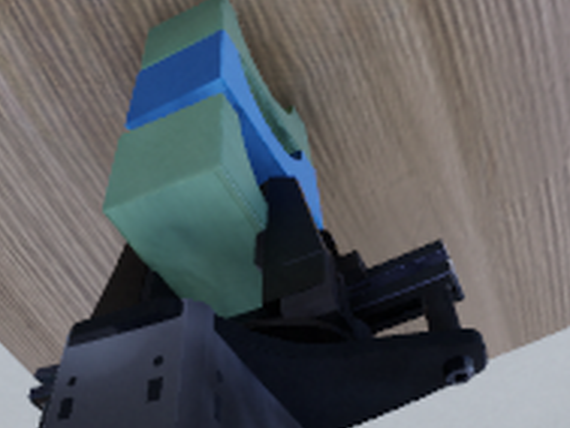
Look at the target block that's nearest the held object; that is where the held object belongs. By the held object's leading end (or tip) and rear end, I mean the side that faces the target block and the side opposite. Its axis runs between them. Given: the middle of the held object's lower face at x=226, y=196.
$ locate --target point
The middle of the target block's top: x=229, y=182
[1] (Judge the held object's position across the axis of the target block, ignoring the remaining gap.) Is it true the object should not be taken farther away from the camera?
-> Yes
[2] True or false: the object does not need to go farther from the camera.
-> True
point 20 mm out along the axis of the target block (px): x=228, y=231
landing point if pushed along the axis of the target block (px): x=226, y=188
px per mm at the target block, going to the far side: 2.9
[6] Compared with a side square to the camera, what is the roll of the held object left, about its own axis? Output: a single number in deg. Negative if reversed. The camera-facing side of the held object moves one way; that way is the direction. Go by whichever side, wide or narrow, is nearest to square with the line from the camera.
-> 29
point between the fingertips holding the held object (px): x=233, y=224
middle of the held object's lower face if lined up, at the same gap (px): x=228, y=190
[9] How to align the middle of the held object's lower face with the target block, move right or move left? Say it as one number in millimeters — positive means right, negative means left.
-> 1
